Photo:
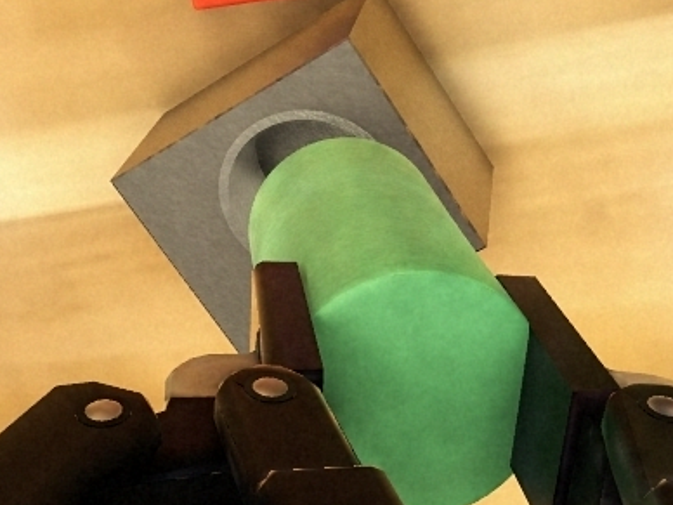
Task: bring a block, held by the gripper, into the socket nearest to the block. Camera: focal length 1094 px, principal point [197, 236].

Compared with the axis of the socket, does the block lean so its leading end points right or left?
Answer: left

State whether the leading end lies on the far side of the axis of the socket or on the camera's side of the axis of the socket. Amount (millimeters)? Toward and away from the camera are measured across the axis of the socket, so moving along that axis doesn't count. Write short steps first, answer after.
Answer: Leading end at [342, 227], socket at [308, 197]
Gap along the axis ≈ 33.0 mm
Pushed straight in, it lands at [364, 162]
Its miss has a component of 52.0 px towards the camera
Scale that way ≈ 3.9 px/mm
Offset = 52.0 / 3.9 = 13.3 mm
So: camera's side, 13.3 mm

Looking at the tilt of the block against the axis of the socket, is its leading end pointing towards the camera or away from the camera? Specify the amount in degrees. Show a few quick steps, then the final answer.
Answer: Leading end at [342, 227]
50 mm back along its center line: [382, 330]
If it were straight, that would be at [296, 364]
The difference has a component of 55.2 px towards the camera
At about 5.14 px/mm, that's 55.2 / 5.14 = 10.7 mm
Its back end leans asin(10.7 / 50) = 12° that way, so its leading end points away from the camera
So: away, 12°

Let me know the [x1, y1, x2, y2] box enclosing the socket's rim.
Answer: [228, 119, 392, 269]

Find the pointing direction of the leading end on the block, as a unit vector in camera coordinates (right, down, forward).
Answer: [0.00, -0.33, 0.94]

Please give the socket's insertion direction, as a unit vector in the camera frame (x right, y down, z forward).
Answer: [0.26, -0.46, 0.85]

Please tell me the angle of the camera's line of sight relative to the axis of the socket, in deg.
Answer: 27°
